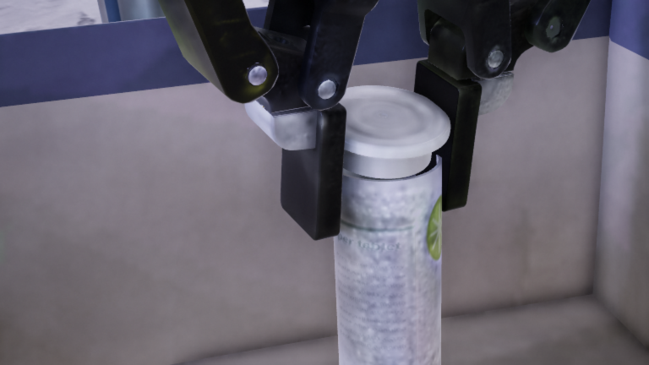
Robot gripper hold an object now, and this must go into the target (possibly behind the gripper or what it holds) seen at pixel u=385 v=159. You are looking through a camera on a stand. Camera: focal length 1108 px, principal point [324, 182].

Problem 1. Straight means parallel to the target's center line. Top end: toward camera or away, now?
toward

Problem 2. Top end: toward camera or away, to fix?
away

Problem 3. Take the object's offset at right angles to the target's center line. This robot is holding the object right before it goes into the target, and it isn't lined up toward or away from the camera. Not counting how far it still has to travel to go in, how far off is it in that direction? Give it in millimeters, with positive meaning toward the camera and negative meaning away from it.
+3 mm

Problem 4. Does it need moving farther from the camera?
Yes.

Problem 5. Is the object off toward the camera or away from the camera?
toward the camera

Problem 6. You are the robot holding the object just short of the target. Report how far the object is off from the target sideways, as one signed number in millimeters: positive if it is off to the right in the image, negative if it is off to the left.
-2 mm

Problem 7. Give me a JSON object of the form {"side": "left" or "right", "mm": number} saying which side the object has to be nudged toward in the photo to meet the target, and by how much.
{"side": "right", "mm": 2}

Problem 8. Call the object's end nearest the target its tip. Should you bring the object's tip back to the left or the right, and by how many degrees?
The right, 6.9°

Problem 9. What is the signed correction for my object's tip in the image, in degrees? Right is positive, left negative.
6.9°
